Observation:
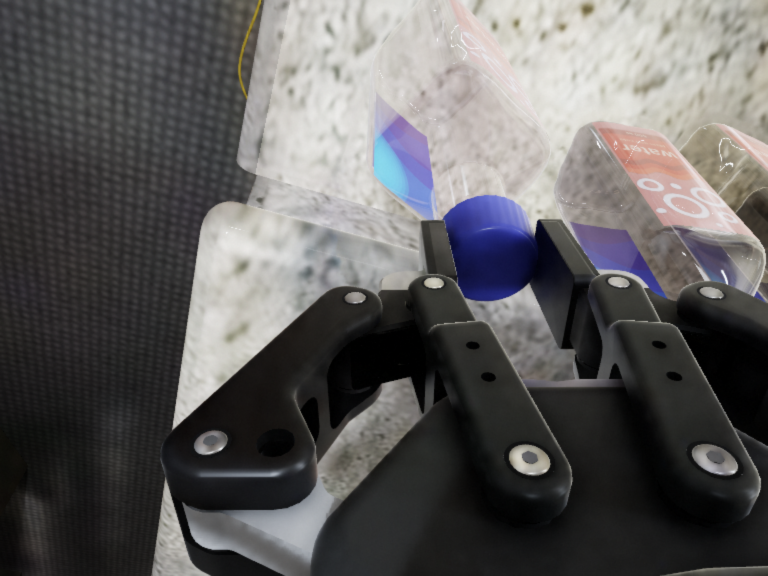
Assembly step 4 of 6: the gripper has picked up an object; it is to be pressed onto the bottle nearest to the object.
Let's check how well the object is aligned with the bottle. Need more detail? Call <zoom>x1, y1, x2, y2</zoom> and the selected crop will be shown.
<zoom>430, 120, 590, 280</zoom>
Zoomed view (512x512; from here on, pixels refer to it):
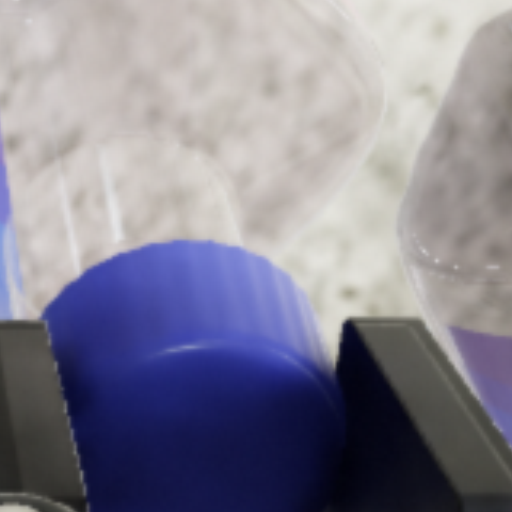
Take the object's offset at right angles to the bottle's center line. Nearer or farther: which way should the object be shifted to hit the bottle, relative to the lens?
Nearer
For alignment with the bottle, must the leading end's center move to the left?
yes
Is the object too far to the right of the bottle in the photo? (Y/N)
Y
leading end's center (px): [171, 371]
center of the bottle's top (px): [140, 345]
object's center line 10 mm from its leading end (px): [184, 429]
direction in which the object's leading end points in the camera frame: [0.00, -0.64, 0.77]
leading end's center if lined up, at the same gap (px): [143, 360]
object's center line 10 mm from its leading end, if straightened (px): [185, 429]
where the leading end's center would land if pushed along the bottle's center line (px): [167, 355]
